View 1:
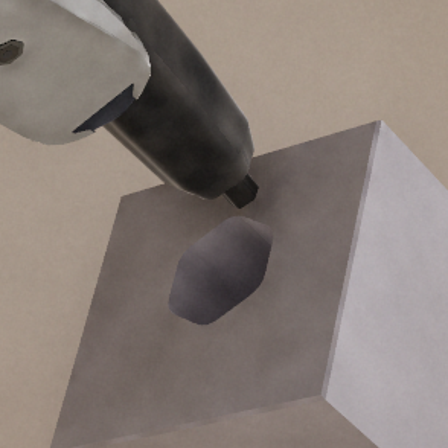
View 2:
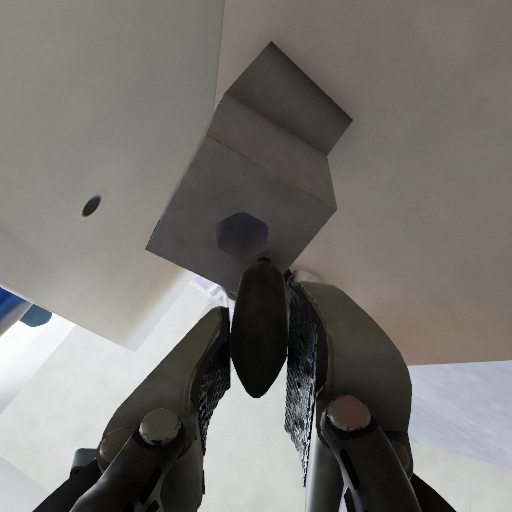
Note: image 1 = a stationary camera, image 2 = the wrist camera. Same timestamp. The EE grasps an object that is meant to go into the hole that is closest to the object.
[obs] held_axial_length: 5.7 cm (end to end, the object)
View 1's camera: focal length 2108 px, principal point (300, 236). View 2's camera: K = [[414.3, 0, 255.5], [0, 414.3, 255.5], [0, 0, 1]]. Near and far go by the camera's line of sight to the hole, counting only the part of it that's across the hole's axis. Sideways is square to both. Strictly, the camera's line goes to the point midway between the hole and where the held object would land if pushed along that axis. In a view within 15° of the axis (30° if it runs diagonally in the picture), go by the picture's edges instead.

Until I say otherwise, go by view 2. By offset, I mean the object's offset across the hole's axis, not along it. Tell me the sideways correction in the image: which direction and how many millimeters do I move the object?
Left, 9.2 mm
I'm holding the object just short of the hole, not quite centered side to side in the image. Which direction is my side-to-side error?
Rightward.
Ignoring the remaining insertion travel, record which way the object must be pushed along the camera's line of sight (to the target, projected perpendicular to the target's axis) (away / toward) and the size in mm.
Toward, 8.6 mm
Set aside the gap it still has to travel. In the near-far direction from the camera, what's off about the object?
It's too far from the camera.
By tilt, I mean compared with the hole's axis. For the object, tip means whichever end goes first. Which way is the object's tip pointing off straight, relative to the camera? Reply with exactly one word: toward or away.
toward
